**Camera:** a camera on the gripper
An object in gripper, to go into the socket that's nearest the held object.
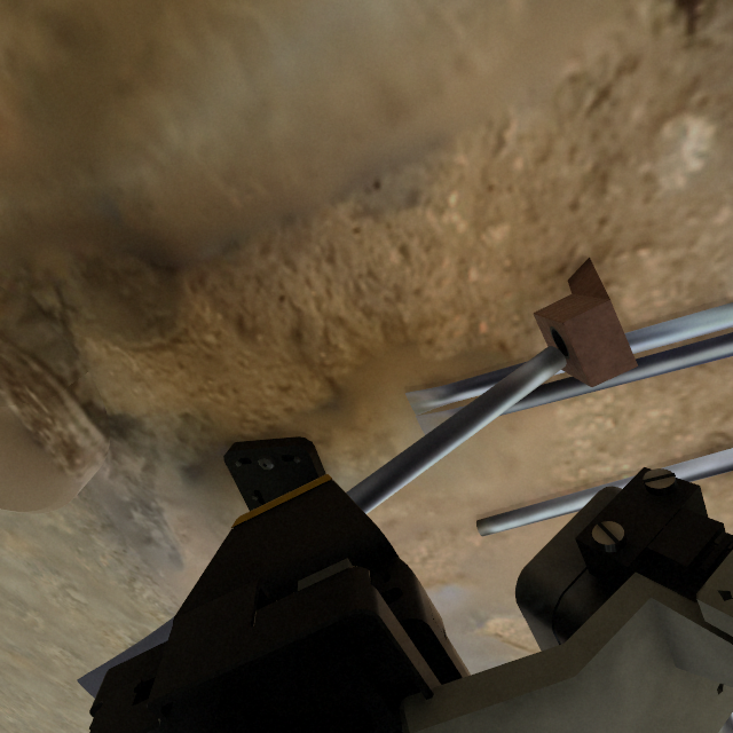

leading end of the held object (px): (556, 356)
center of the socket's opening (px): (559, 342)
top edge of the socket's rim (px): (552, 328)
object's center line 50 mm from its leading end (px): (468, 421)
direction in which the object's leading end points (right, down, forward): [0.81, -0.54, 0.22]
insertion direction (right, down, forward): [0.89, -0.44, -0.13]
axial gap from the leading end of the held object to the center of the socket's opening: 4 mm
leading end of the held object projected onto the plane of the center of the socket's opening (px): (565, 352)
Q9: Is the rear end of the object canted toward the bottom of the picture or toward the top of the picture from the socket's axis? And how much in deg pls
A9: down, 9 degrees
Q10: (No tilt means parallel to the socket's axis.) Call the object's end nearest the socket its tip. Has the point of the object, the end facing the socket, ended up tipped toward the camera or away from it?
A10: Away from it
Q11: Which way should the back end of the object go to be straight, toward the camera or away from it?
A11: Away from the camera, by 19°.
